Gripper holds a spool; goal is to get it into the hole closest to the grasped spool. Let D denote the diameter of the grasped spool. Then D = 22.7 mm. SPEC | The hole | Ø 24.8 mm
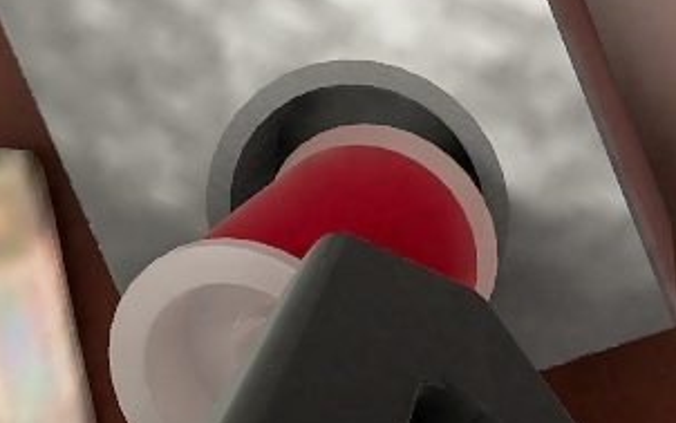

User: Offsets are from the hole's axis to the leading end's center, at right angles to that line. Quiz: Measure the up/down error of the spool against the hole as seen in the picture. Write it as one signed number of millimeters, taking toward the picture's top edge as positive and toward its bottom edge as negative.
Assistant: -1.0 mm
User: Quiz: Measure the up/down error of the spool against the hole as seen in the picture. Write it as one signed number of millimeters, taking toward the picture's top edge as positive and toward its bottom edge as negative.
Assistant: -1.0 mm
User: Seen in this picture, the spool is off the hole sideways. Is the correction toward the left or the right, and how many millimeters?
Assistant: Toward the left, 3.5 mm
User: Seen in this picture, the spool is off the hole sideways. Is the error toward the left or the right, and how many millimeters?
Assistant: Toward the right, 3.5 mm
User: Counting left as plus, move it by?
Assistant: 3.5 mm
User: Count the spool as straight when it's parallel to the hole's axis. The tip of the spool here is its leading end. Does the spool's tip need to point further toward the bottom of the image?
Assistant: Yes
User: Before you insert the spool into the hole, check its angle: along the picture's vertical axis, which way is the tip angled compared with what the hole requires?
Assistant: Up
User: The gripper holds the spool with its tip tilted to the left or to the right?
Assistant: The tip is tilted to the right.
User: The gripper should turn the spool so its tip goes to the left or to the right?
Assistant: So the tip goes to the left.
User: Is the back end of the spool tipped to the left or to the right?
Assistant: left
